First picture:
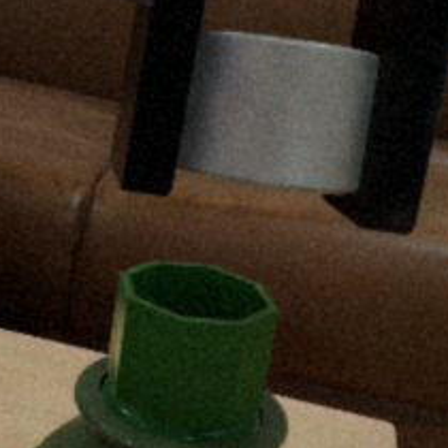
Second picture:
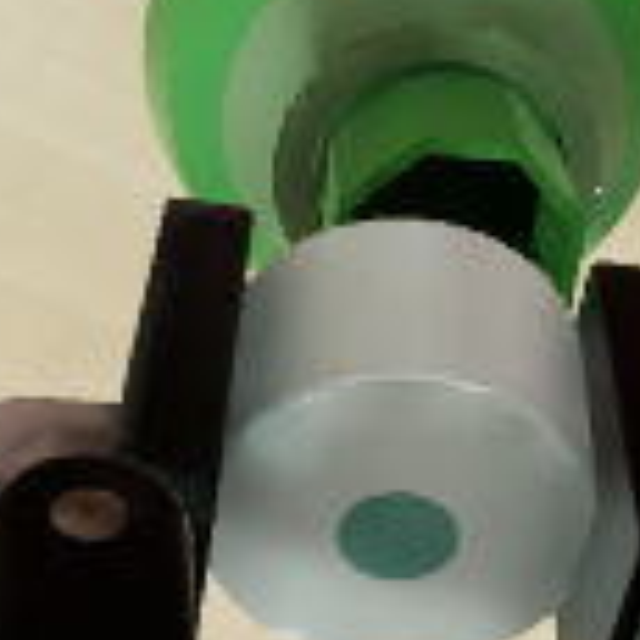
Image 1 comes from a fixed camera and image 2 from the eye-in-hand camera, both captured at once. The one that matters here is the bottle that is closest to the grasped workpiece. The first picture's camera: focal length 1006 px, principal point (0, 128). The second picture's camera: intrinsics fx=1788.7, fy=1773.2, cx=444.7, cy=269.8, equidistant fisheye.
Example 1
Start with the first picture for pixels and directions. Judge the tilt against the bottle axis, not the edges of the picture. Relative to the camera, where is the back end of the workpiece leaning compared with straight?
Away from the camera
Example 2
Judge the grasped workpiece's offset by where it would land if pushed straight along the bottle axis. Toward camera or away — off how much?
3.2 mm away from the camera.
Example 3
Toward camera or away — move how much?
3.2 mm toward the camera.
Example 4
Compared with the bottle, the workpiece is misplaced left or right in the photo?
Right
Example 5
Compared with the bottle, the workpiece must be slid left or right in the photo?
Left
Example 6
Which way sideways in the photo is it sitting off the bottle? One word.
right
